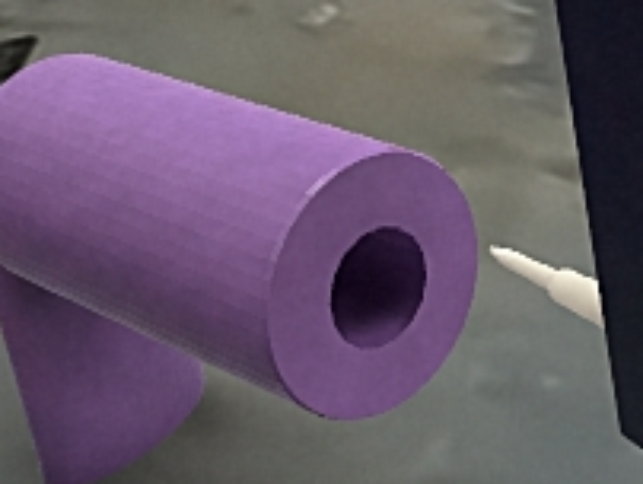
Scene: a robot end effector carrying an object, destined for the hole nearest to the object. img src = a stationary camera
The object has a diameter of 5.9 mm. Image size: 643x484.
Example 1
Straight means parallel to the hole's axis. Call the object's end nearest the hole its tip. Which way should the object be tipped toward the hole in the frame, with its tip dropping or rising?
dropping
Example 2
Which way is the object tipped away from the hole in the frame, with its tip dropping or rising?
rising
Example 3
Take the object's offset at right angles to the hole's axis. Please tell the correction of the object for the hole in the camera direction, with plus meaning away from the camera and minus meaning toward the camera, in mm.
-6.2 mm
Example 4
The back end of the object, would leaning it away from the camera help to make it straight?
Yes
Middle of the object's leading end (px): (491, 250)
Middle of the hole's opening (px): (379, 288)
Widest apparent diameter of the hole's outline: 128 px
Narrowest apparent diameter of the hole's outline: 90 px
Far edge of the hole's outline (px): (421, 302)
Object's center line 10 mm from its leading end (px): (562, 285)
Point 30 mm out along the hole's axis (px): (623, 381)
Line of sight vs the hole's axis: 45.2 degrees
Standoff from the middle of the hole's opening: 6.0 mm
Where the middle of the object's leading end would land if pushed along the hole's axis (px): (447, 234)
